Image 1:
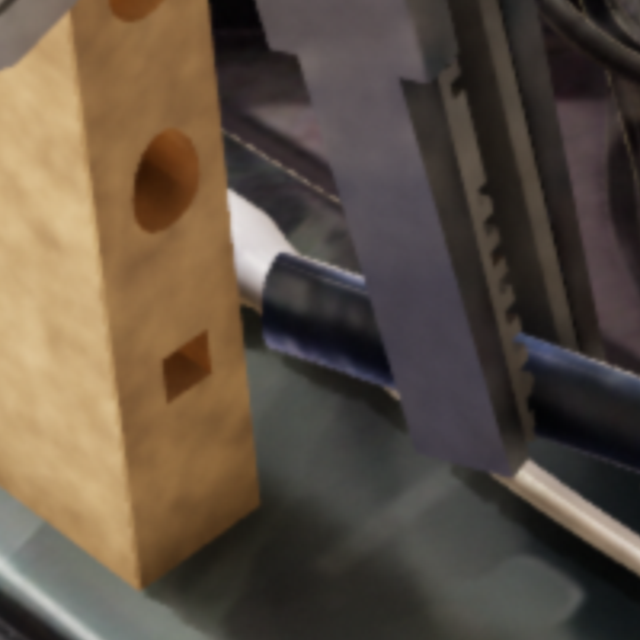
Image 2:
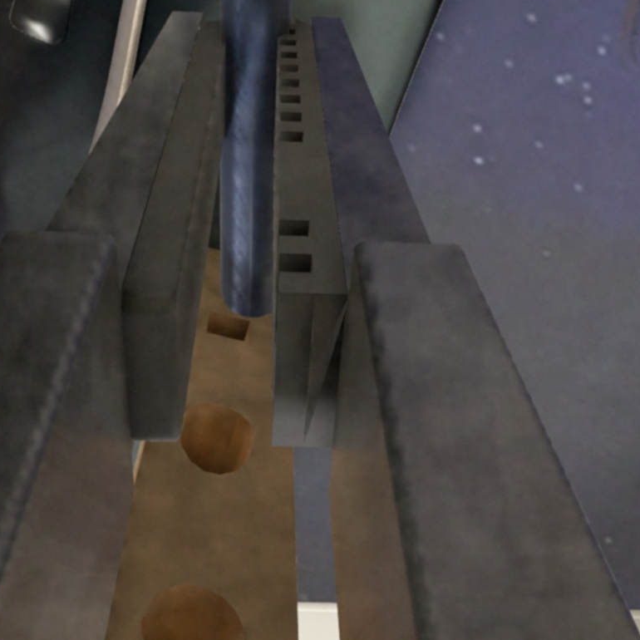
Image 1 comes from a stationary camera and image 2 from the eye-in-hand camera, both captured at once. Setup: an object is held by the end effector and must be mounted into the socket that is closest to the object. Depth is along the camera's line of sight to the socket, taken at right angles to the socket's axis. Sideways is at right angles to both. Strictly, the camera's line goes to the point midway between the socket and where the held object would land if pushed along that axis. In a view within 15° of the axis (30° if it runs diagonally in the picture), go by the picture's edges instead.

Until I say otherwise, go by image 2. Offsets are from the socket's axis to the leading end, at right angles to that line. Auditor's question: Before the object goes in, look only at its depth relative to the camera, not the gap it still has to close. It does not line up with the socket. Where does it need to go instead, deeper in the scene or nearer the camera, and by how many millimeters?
Nearer the camera, 7 mm

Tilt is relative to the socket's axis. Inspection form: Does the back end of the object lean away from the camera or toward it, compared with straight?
The back end leans 4° toward the camera.

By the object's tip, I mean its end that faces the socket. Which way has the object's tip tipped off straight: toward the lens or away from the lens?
Away from the lens, by 4°.

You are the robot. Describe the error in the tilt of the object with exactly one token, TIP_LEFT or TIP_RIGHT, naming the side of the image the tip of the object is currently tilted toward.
TIP_RIGHT
